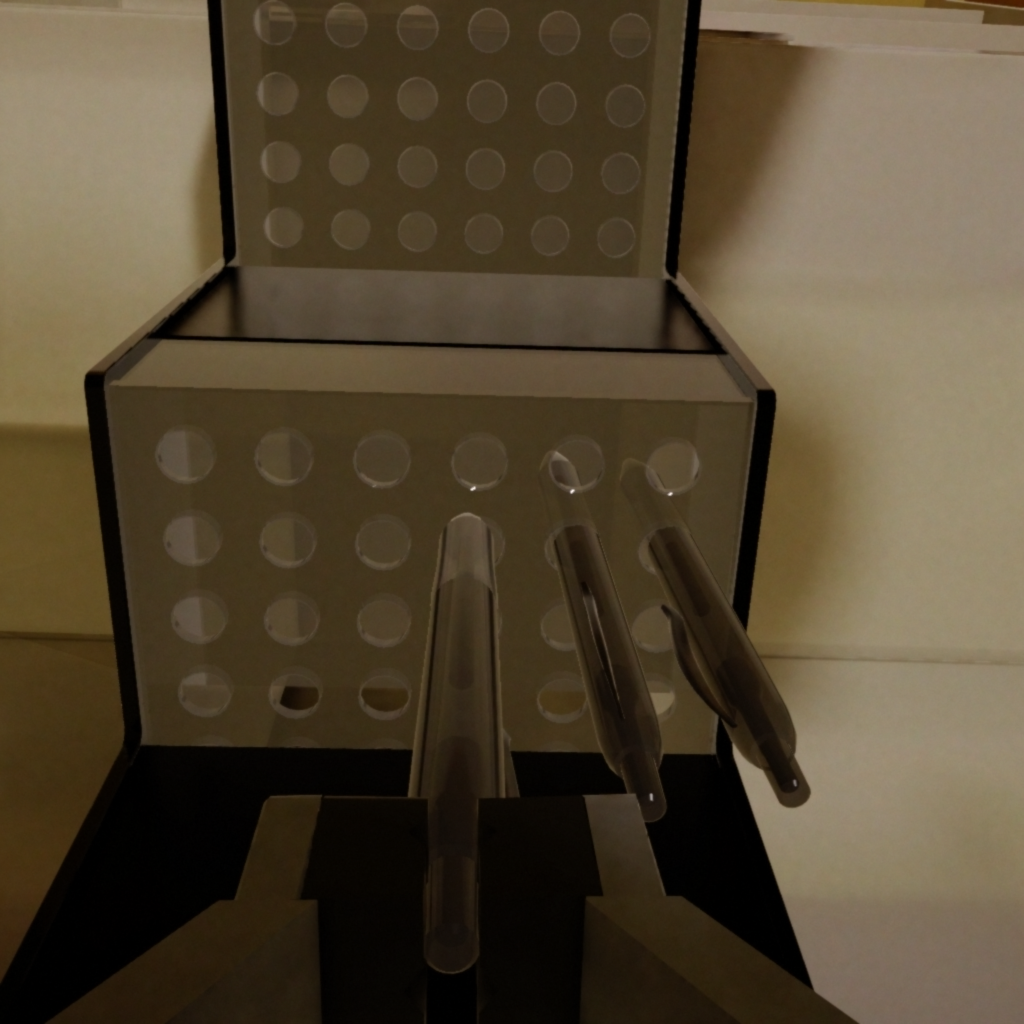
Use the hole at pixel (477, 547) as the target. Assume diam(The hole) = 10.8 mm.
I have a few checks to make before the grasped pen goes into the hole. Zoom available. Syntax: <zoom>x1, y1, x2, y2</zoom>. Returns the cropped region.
<zoom>300, 400, 570, 670</zoom>
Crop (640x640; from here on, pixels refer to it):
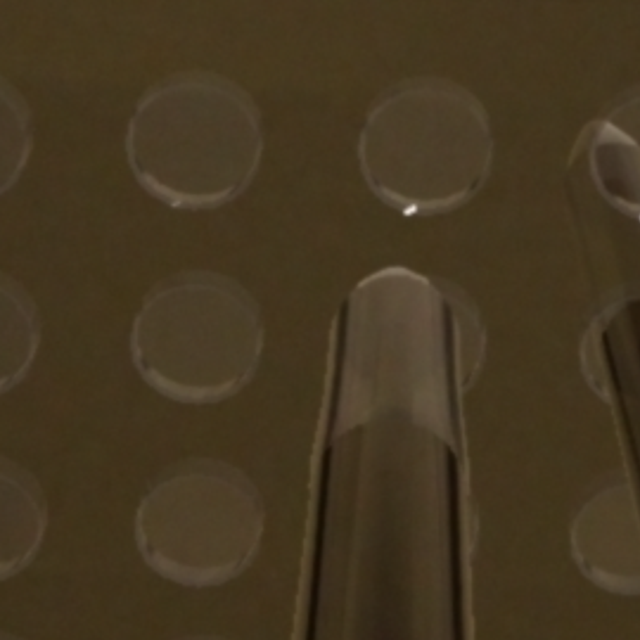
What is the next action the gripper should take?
Swing the grasped pen's rear end 9° away from the camera, pivoting on its leading end. Shift the grasped pen 2 mm right and 9 mm away from the camera. Then guide it straight in.
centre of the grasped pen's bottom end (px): x=396, y=285
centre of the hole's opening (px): x=421, y=349
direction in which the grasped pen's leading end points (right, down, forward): [-0.03, -0.25, 0.97]
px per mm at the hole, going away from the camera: 9.9
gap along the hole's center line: 6 mm
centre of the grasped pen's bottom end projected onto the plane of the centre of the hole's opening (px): x=398, y=256
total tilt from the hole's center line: 9°
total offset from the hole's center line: 9 mm
